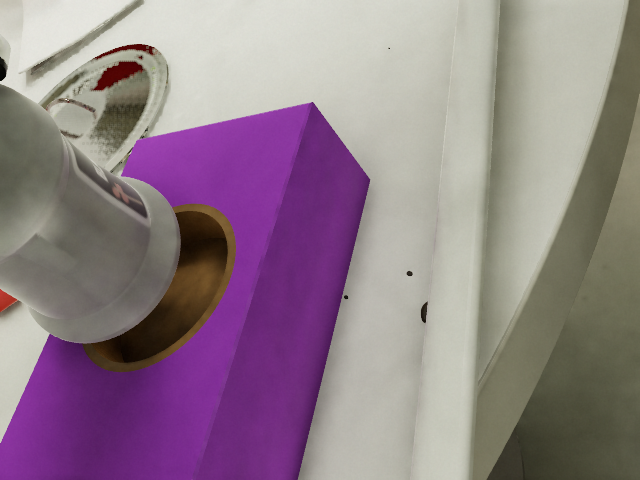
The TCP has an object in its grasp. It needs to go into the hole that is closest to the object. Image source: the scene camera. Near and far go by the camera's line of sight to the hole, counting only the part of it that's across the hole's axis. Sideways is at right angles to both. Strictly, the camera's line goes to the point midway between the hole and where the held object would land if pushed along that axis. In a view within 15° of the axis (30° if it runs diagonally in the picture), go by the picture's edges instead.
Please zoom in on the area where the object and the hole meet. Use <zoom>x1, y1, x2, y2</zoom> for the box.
<zoom>0, 90, 390, 480</zoom>
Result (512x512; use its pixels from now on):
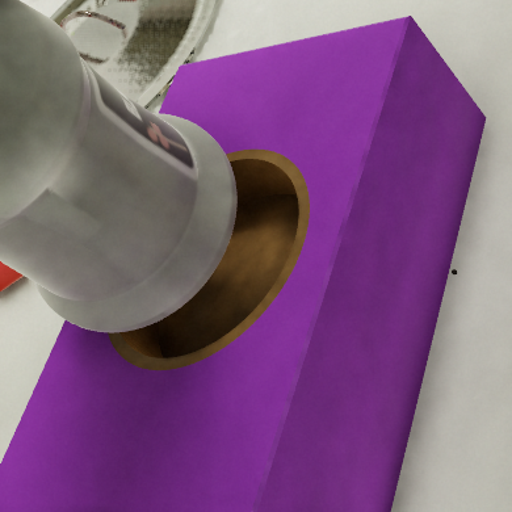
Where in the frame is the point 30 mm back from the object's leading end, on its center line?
(36, 159)
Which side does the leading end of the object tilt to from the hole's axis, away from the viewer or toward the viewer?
away
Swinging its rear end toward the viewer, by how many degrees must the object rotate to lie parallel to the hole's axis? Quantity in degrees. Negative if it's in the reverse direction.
-17
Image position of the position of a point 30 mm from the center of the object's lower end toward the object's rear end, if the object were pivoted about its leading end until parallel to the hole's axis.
(18, 132)
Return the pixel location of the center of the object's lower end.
(136, 222)
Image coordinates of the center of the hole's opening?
(203, 253)
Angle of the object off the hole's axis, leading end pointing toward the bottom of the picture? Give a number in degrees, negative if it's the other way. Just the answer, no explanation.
-3
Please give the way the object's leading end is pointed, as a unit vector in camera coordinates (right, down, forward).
[0.30, 0.38, 0.88]
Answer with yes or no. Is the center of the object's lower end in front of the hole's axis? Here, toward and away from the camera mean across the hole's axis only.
no
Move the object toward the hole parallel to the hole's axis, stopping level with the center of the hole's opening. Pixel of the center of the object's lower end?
(175, 253)
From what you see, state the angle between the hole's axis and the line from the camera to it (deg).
53°
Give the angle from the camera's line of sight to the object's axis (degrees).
40°
